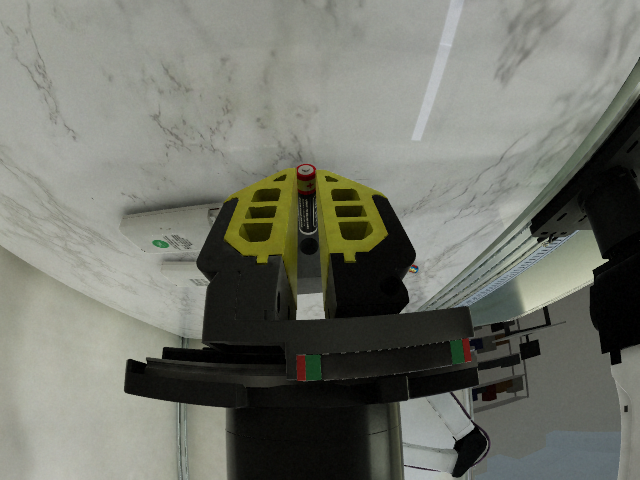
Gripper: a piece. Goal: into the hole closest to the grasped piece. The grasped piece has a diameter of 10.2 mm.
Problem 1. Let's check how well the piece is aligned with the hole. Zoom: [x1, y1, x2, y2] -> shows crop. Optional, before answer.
[260, 170, 360, 270]
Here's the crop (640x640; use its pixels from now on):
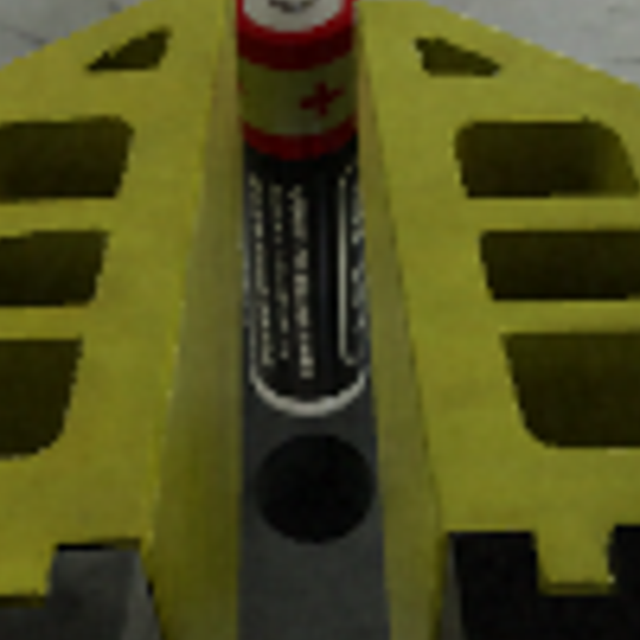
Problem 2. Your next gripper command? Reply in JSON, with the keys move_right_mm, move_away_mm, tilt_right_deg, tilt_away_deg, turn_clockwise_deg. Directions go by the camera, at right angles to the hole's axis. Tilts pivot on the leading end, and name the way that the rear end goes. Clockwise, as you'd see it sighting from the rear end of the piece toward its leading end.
{"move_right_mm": -0.4, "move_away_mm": -1.9, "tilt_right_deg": -1, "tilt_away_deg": -10, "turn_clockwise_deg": 0}
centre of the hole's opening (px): (314, 487)
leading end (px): (310, 377)
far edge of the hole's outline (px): (310, 433)
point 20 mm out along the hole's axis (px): (306, 389)
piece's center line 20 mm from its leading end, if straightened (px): (301, 256)
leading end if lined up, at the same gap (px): (307, 396)
